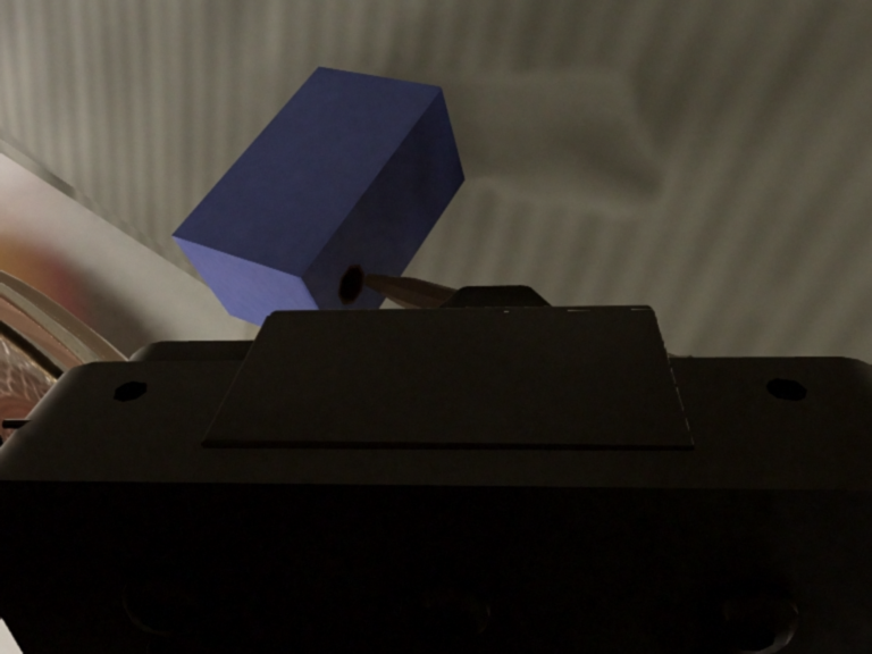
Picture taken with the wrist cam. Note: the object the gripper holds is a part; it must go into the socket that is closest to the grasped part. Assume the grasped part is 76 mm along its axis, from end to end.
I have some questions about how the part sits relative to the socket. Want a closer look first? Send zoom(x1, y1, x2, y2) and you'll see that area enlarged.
zoom(310, 160, 500, 350)
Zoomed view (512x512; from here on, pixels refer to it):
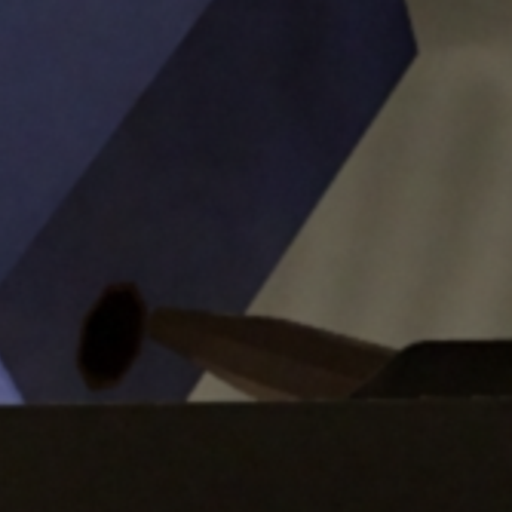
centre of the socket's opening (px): (112, 336)
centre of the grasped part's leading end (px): (155, 322)
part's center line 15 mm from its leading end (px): (294, 366)
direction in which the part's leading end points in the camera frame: [-0.80, -0.27, 0.54]
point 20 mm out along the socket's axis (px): (306, 398)
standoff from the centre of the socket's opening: 5.1 mm
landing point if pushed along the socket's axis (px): (107, 307)
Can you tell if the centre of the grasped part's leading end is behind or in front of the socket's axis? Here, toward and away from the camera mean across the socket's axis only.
in front
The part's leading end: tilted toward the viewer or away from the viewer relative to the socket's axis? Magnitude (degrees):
away, 6°
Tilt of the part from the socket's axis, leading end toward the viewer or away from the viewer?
away
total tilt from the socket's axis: 6°
